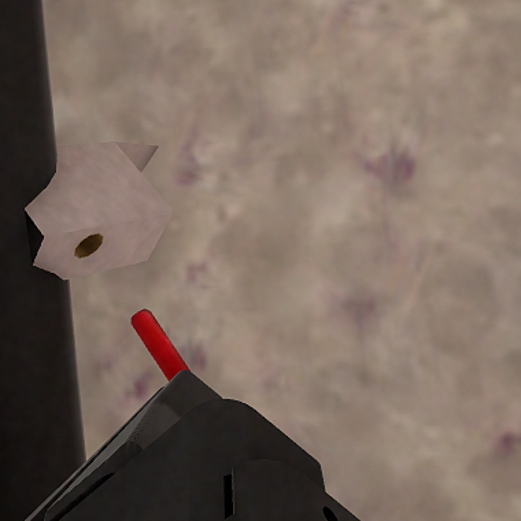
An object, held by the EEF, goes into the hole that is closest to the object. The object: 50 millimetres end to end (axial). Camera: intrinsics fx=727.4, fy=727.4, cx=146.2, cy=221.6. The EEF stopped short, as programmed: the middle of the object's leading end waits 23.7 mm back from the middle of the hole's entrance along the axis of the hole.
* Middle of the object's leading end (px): (137,312)
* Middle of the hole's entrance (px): (88,245)
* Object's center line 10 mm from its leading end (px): (157,343)
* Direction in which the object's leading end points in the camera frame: [-0.55, -0.79, 0.29]
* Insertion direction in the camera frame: [-0.56, -0.68, 0.48]
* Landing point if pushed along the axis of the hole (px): (91,250)

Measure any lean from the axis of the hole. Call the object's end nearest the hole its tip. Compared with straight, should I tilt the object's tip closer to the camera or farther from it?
Farther from the camera.

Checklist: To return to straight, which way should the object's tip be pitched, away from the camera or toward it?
The tip should be pitched 13° away from the camera.

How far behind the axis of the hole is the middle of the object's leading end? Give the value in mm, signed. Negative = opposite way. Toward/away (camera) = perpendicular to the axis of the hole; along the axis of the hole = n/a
3

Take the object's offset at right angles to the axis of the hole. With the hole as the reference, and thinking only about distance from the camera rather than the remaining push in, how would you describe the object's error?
Further from the camera than the target
